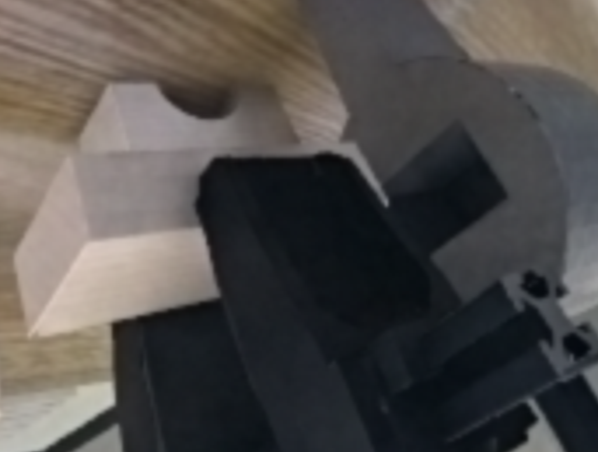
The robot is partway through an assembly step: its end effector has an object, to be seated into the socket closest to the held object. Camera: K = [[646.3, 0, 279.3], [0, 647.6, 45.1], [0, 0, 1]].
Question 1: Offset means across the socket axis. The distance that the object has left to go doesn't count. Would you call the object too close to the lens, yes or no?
No
